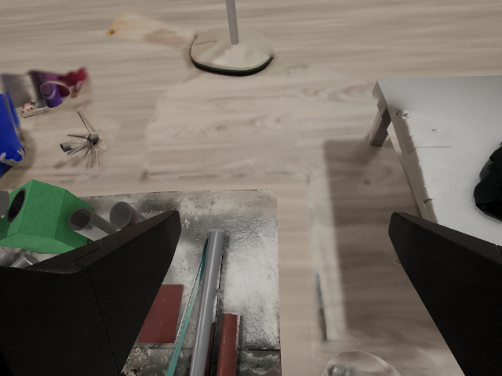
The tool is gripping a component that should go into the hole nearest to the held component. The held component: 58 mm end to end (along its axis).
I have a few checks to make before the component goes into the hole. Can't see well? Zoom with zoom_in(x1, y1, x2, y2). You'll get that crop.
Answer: zoom_in(0, 150, 100, 250)
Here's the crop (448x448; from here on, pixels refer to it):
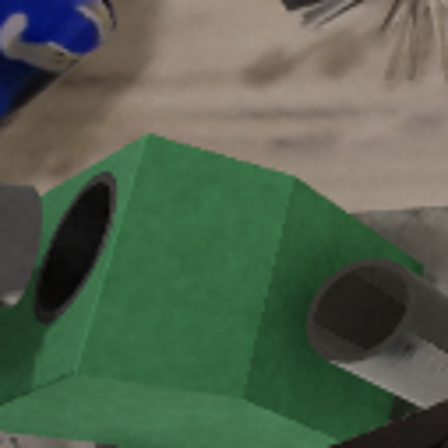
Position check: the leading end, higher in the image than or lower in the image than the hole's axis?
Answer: Lower
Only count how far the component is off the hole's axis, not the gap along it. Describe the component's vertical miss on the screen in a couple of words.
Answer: Too far down
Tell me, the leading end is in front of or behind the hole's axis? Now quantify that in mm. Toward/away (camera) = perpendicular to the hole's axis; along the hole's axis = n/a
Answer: Can't tell exactly from this view: somewhere between 2.0 mm in front and 10.0 mm behind. I'd look again from closer, or from another side.
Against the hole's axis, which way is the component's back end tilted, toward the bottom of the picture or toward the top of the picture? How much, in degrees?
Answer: 11.2° down
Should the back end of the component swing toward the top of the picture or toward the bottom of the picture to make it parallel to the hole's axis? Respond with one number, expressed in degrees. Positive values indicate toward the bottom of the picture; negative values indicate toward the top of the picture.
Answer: -11.2
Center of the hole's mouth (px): (75, 246)
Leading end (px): (20, 245)
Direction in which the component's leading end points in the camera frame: [0.55, 0.13, 0.82]
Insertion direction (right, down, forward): [0.52, 0.32, 0.79]
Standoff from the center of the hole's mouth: 11.4 mm
